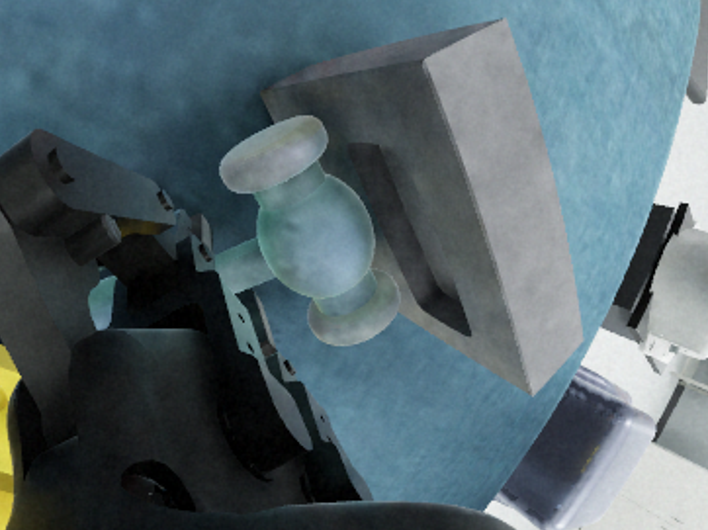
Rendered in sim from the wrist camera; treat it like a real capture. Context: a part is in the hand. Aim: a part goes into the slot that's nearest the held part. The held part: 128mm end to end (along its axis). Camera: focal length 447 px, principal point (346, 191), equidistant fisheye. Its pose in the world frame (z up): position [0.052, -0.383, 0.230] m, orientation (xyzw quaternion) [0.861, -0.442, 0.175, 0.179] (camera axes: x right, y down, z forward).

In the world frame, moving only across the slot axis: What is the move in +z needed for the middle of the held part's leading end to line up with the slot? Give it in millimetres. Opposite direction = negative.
6.4
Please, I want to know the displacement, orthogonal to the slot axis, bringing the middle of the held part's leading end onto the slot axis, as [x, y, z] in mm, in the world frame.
[-6.5, -13.8, 6.4]
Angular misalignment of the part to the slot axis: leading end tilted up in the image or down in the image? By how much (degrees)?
12° down
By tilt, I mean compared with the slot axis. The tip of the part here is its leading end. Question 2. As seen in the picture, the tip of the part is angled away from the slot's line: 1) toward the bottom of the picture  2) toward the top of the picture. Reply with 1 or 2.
1
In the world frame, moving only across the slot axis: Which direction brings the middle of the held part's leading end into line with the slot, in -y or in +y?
-y
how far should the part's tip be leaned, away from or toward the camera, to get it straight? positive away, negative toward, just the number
+21°
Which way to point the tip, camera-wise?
Away from the camera.
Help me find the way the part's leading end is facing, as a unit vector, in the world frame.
[0.82, -0.39, 0.42]
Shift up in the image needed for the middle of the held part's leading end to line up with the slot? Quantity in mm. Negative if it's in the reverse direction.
-16.4
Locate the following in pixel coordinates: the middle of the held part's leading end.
(368, 213)
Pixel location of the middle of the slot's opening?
(411, 245)
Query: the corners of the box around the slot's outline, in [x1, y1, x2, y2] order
[340, 140, 477, 343]
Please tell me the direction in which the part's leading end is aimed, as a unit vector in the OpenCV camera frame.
[0.91, -0.40, -0.07]
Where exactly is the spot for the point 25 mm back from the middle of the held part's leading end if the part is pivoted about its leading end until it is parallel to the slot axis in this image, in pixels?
(304, 257)
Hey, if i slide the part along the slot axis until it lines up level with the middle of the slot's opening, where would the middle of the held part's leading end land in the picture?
(384, 203)
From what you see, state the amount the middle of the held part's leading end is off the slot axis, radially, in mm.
16.5
